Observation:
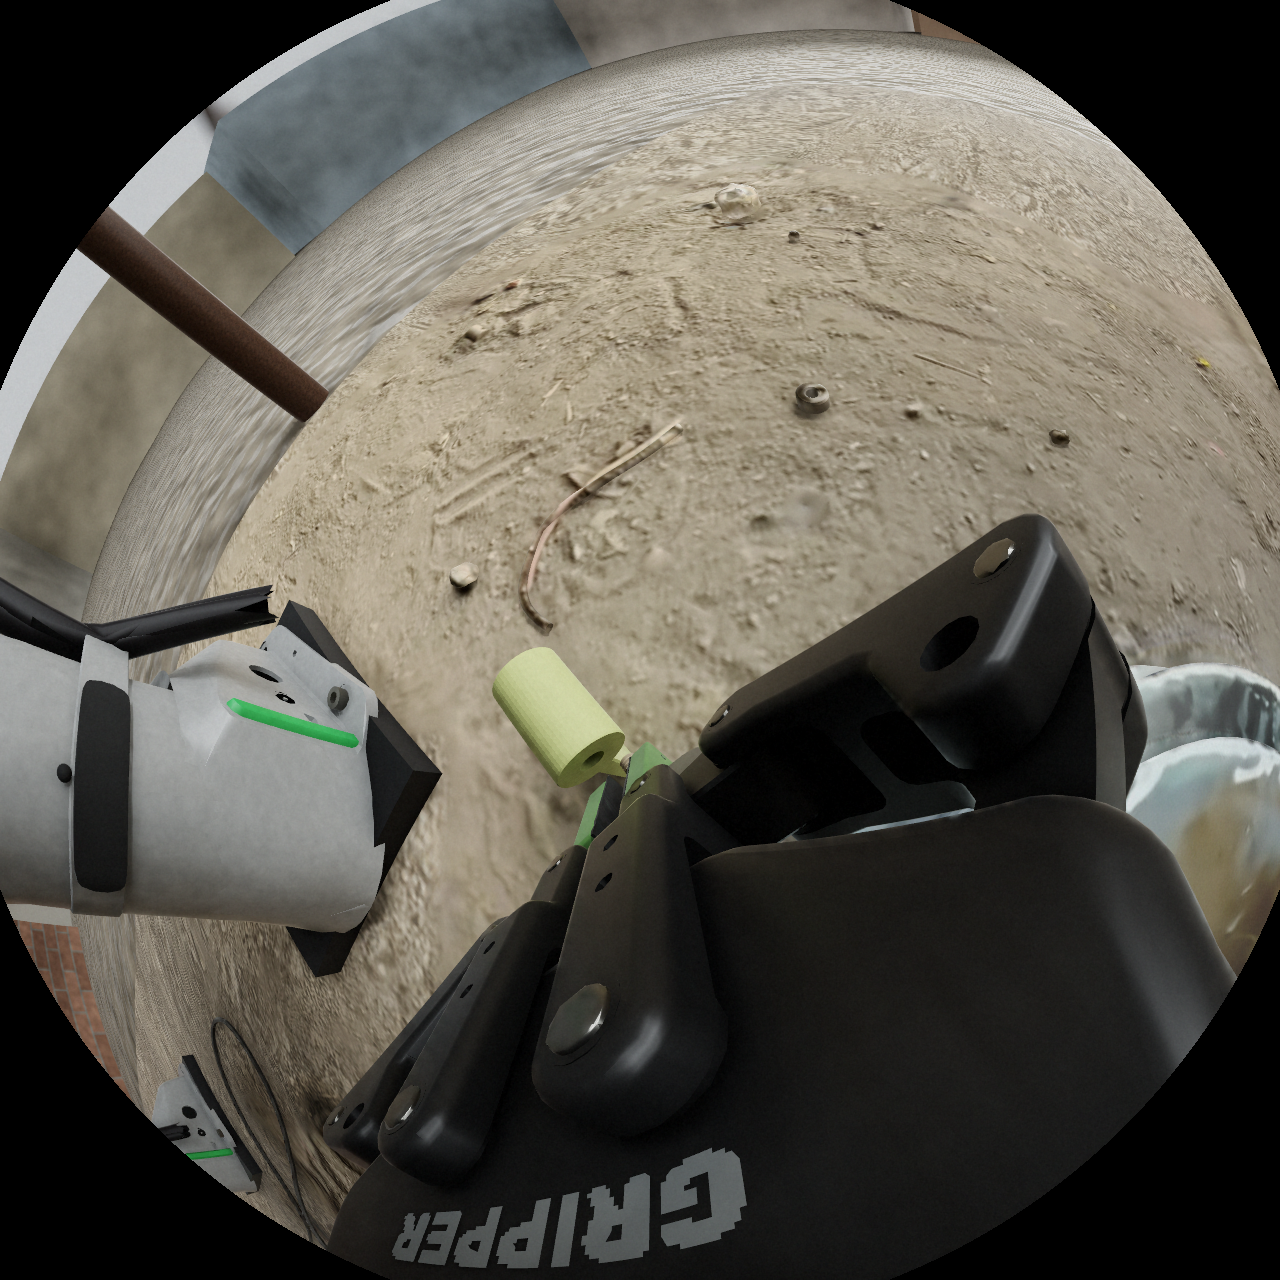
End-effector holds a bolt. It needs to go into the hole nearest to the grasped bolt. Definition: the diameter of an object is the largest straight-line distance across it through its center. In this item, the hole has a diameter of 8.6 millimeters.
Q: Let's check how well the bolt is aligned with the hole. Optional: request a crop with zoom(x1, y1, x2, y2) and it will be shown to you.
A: zoom(550, 670, 680, 800)
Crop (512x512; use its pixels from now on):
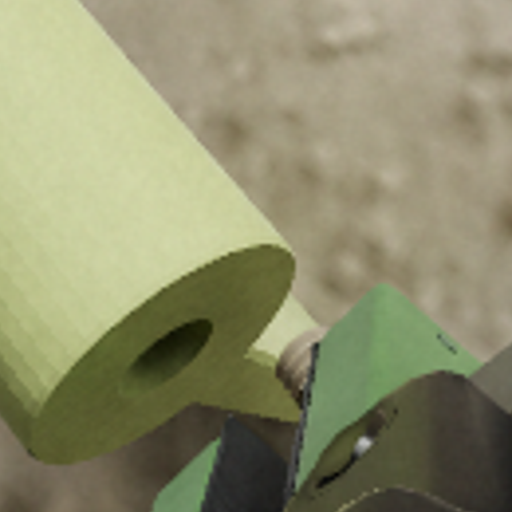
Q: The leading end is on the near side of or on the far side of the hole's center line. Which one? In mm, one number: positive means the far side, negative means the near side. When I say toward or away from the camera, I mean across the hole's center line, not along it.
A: +3
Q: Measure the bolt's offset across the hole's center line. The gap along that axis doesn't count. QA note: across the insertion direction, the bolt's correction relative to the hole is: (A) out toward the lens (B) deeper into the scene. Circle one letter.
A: A
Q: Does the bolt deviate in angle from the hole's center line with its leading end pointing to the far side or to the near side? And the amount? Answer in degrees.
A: 11° to the far side
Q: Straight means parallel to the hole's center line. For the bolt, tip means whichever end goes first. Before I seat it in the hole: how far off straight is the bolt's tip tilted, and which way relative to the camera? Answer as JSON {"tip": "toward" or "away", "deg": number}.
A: {"tip": "away", "deg": 11}
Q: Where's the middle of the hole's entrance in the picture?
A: [166, 358]
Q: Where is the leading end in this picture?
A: [305, 348]
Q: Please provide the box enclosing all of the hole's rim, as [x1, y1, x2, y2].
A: [118, 319, 212, 397]
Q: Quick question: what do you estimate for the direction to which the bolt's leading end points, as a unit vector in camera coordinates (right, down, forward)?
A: [-0.54, -0.58, 0.61]
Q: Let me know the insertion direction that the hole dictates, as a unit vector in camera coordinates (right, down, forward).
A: [-0.63, -0.64, 0.44]
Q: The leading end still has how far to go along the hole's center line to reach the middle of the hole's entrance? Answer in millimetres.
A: 5 mm
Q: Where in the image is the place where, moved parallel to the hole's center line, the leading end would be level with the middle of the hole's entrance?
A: [261, 296]
